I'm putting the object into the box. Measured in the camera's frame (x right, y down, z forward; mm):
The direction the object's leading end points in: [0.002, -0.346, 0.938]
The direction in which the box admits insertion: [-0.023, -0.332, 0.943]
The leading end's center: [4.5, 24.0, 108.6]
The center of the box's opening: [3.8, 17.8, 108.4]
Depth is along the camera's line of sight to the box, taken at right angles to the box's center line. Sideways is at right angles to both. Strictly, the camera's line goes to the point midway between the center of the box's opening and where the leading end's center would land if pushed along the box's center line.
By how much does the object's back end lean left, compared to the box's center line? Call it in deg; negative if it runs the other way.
1
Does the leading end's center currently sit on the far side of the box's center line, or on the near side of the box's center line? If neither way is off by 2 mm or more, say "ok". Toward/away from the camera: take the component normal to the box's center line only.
Far side
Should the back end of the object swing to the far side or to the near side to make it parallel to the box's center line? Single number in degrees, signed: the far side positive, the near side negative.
-1
